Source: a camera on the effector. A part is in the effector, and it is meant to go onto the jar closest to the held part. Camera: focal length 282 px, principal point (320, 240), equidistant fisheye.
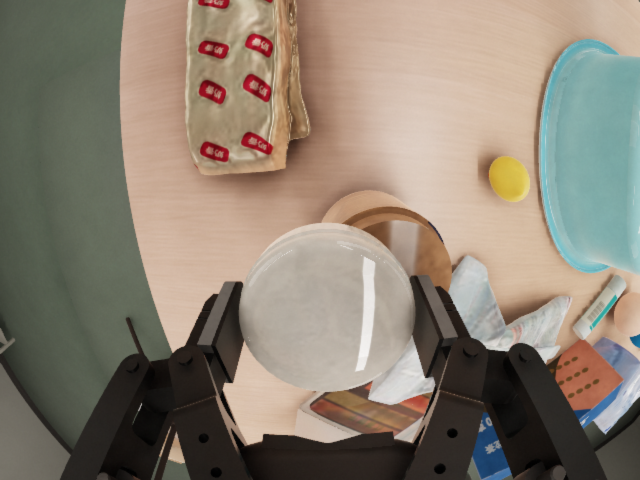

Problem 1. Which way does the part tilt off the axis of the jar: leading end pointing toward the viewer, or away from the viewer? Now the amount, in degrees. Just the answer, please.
away, 6°

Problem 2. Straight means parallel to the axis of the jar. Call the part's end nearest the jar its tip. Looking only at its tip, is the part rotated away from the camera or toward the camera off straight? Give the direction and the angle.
Away from the camera, 6°

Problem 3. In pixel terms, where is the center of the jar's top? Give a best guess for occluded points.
(390, 285)

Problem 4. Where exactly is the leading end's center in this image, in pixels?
(327, 301)

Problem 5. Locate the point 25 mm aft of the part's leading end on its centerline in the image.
(327, 330)

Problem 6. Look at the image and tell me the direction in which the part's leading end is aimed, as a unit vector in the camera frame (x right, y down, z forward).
[0.02, -0.22, 0.98]

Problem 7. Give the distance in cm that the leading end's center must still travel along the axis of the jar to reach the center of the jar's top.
0.53 cm

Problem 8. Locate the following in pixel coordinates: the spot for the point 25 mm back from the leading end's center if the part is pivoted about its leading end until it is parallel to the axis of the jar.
(328, 336)

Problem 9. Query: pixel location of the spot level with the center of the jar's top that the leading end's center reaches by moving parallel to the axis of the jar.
(326, 295)
